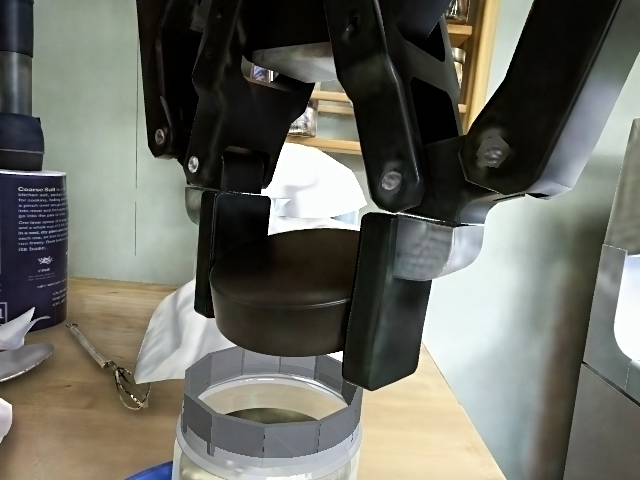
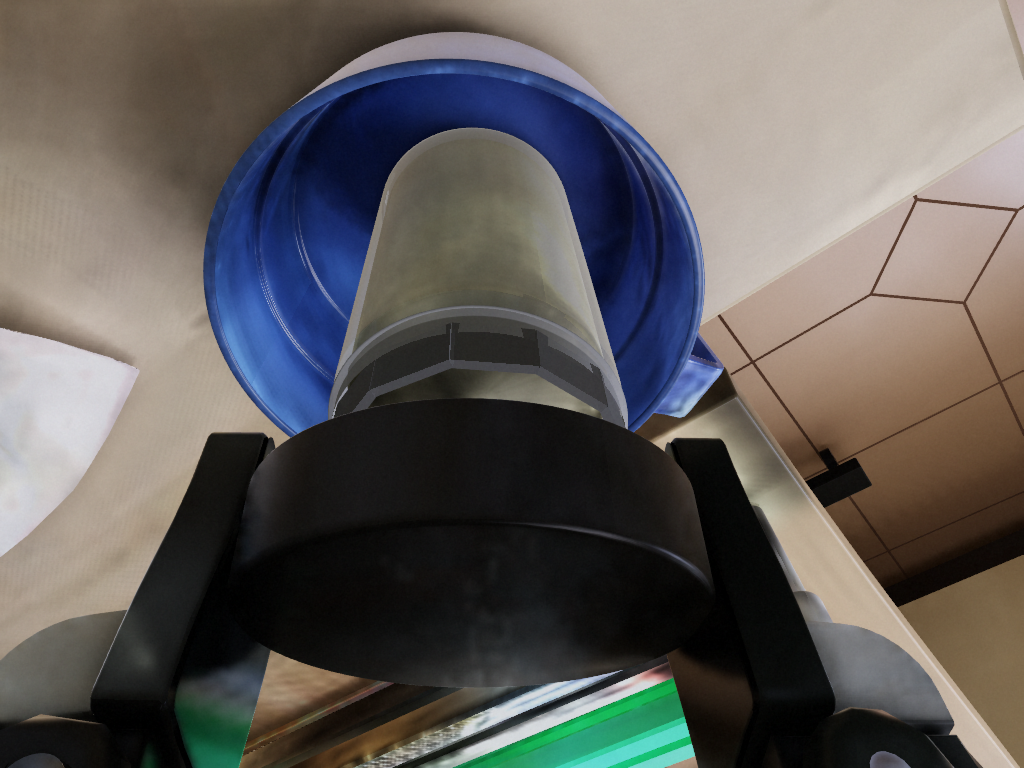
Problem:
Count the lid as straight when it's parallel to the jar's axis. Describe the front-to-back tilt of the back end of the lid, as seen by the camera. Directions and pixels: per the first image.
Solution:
Leaning toward the camera

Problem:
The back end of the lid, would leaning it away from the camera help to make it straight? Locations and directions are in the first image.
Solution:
Yes

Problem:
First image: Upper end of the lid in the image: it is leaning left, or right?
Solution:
left

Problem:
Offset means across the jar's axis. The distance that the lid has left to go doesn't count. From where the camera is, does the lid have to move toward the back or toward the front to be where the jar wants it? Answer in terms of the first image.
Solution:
front

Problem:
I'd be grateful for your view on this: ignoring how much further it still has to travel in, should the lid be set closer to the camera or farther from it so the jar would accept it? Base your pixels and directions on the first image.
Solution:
closer

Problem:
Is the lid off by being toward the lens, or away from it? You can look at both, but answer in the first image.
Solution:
Away from the lens, 9.3 mm.

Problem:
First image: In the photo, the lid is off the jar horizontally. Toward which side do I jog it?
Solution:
The left side

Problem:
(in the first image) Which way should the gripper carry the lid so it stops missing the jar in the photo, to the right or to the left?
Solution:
It should carry it to the left.
